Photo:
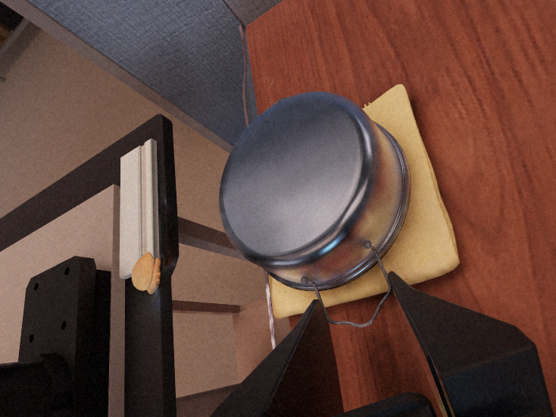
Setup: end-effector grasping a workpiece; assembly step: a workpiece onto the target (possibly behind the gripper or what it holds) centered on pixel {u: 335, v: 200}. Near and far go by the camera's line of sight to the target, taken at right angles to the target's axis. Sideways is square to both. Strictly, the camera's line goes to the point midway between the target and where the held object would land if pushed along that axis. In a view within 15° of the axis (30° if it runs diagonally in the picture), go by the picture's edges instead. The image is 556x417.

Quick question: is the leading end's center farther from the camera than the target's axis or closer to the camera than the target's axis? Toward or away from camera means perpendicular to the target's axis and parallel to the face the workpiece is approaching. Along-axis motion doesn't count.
Farther
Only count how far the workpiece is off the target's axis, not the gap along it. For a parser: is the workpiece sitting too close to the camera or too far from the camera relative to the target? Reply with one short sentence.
It is too far from the camera.
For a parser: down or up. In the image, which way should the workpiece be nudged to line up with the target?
up
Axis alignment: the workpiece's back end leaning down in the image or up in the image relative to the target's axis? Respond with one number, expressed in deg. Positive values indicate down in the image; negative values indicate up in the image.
-1
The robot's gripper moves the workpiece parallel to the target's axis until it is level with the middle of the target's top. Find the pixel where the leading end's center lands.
x=323, y=201
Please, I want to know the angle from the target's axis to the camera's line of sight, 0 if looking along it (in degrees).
36
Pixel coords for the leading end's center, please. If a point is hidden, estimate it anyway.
x=321, y=200
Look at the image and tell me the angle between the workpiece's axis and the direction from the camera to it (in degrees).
38
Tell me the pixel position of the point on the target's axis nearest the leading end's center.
x=333, y=199
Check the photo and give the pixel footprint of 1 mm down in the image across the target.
1.9
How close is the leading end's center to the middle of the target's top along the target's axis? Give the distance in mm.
2 mm
